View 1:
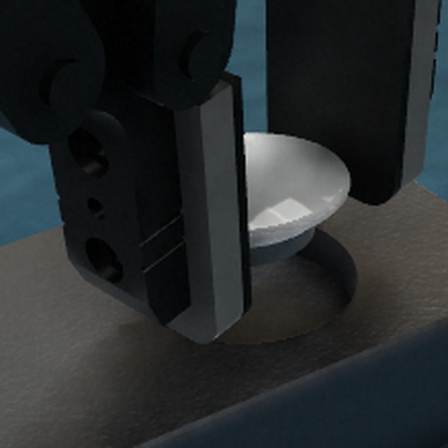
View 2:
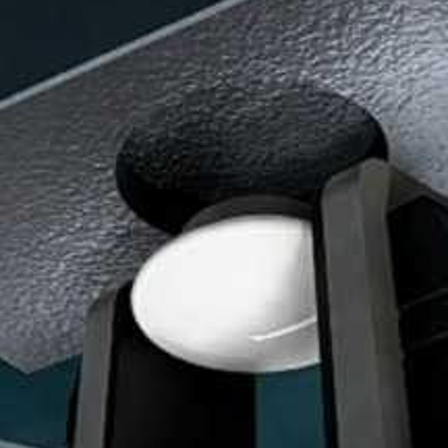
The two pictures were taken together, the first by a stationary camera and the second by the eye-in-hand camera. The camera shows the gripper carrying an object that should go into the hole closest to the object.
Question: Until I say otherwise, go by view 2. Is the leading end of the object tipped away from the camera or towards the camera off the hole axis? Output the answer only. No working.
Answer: away
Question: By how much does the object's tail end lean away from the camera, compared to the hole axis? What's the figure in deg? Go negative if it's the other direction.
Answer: -3
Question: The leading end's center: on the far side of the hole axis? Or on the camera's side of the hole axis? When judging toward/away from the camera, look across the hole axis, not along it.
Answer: far side
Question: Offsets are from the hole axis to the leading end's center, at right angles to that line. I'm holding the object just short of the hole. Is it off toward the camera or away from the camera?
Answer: It's off away from the camera.
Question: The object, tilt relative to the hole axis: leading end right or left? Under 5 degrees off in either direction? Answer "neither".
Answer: neither
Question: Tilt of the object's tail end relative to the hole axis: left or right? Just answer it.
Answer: left
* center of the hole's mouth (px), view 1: (240, 273)
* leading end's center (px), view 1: (243, 230)
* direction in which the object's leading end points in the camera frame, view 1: [0.15, 0.82, 0.56]
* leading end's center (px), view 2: (260, 247)
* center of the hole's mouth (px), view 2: (253, 170)
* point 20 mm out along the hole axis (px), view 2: (266, 320)
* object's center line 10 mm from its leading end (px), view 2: (261, 322)
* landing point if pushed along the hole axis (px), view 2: (255, 182)
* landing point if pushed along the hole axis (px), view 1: (242, 283)
